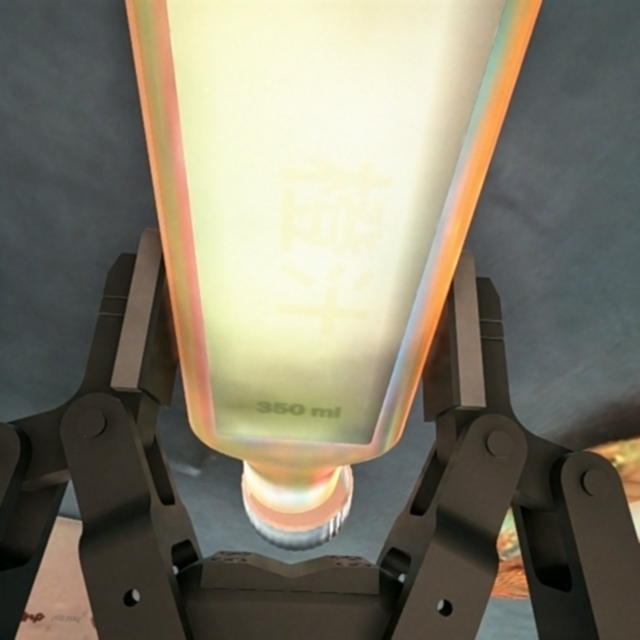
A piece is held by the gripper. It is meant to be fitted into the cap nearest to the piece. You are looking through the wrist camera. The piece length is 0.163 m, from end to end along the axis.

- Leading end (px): (292, 468)
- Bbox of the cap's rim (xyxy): [245, 434, 347, 526]
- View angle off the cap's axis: 31.2°
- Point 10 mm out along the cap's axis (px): (297, 461)
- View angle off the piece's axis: 31.8°
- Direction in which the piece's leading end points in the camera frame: [-0.08, 0.75, 0.65]
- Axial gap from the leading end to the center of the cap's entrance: 5.6 mm
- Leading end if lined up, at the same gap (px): (297, 468)
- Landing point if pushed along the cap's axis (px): (292, 477)
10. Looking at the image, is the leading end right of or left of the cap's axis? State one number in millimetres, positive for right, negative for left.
-1.9
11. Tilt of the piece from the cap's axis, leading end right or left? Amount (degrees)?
Left, 3.5°
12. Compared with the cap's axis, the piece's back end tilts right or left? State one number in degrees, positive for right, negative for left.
3.5
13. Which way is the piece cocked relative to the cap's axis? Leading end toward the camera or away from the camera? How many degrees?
Away, 0.4°
